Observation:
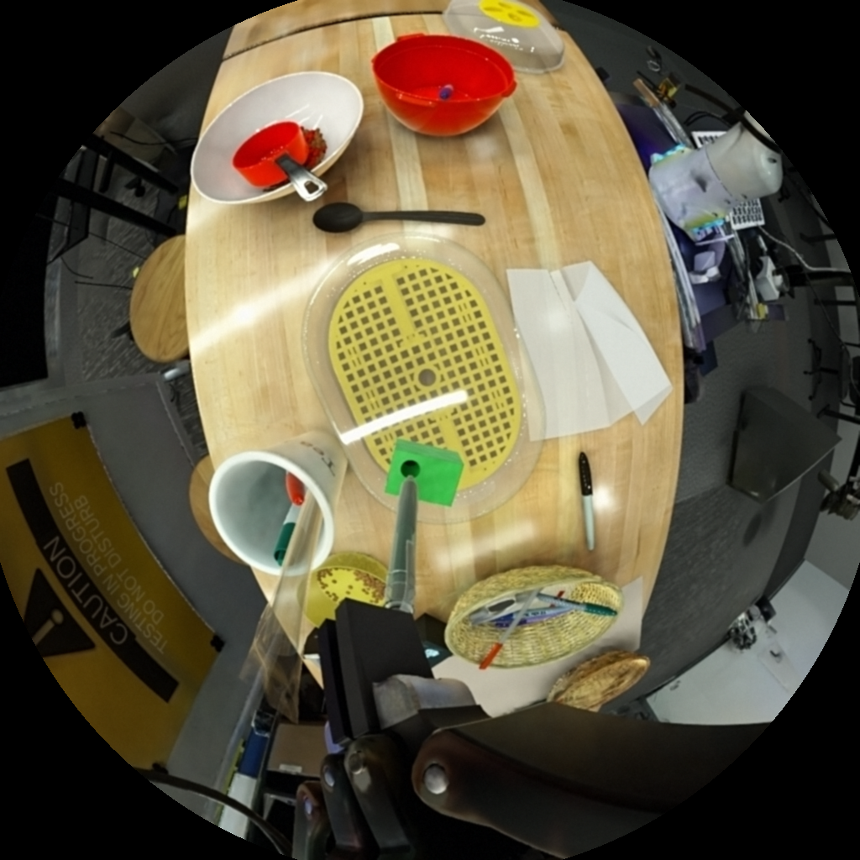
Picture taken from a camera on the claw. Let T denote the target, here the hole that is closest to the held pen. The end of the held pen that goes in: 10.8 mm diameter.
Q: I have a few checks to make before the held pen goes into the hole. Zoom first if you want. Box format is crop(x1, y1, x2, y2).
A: crop(370, 420, 470, 520)
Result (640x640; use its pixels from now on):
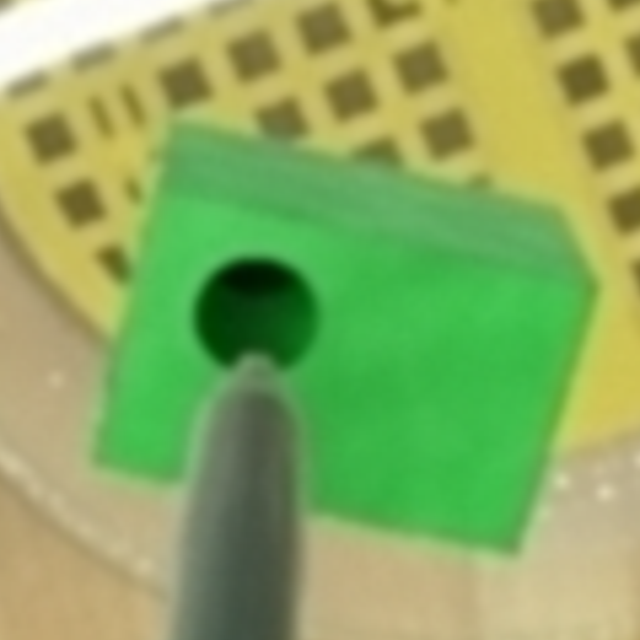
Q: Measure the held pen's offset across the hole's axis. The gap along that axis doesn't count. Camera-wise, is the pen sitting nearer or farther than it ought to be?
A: farther
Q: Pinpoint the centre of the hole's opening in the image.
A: (256, 317)
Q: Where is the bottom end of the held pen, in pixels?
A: (256, 365)
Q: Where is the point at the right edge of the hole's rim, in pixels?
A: (320, 317)
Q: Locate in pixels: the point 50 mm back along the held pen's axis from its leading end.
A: (236, 589)
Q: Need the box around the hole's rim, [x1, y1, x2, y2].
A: [192, 256, 320, 376]
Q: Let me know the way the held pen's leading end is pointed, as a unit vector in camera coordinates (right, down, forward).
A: [-0.03, -0.22, 0.97]
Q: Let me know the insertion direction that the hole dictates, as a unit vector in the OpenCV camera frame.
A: [-0.06, -0.22, 0.97]
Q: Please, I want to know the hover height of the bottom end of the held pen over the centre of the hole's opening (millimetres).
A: 2.4 mm
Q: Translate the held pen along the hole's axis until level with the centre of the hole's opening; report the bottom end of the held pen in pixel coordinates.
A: (257, 357)
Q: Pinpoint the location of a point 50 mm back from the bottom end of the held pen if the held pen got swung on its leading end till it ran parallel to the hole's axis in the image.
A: (255, 588)
